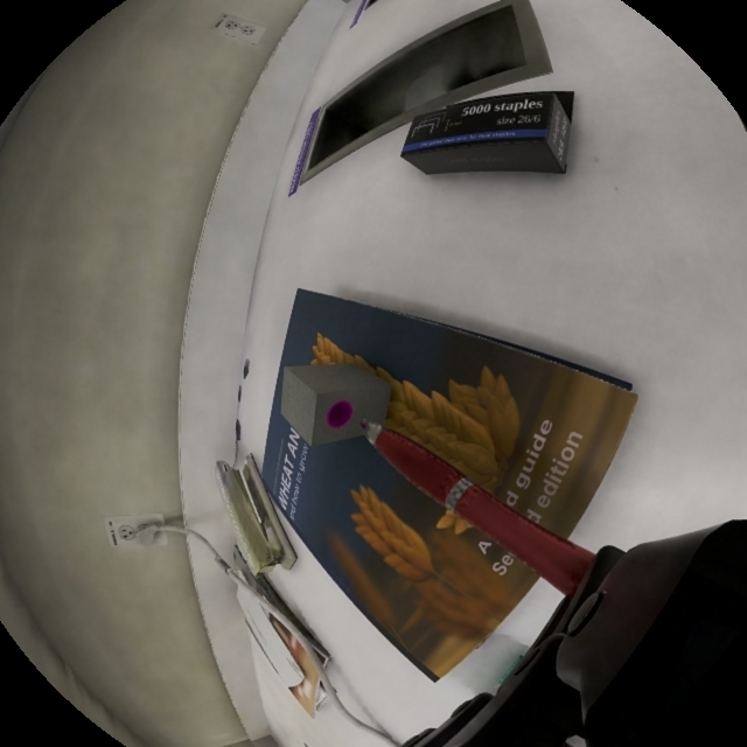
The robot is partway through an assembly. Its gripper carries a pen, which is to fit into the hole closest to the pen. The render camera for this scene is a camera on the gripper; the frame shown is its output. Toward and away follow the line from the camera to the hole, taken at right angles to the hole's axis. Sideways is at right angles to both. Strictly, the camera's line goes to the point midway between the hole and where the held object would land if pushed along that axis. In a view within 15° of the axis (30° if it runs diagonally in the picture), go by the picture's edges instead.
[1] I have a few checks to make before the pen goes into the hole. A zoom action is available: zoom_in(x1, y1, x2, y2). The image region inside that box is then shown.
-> zoom_in(310, 350, 450, 490)
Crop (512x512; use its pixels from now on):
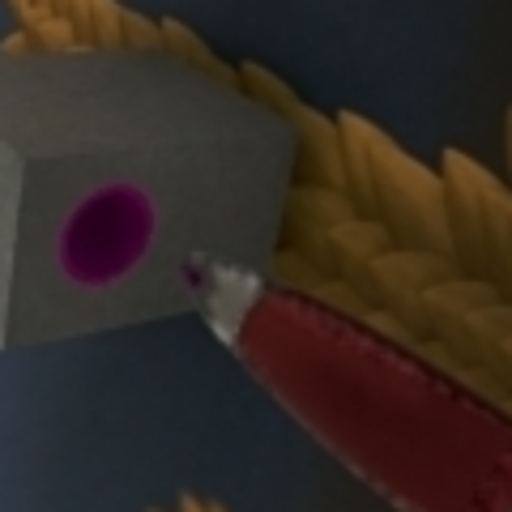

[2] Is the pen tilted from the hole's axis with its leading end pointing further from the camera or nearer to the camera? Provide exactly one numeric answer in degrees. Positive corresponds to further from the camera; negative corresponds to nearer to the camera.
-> +4

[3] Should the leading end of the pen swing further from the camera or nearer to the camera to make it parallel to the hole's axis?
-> nearer

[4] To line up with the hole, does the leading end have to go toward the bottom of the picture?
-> yes

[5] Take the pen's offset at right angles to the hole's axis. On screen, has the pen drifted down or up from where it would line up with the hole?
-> Up

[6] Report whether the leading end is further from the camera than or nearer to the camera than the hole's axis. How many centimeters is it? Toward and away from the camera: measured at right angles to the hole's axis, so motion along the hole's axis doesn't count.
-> further, 0.08 cm
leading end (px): [192, 266]
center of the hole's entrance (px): [107, 235]
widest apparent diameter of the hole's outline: 93 px
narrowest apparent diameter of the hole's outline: 67 px
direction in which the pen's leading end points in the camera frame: [-0.58, -0.31, 0.75]
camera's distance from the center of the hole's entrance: 13.9 cm
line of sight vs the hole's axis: 44 deg
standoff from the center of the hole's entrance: 1.34 cm
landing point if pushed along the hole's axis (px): [128, 217]
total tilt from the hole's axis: 4 deg
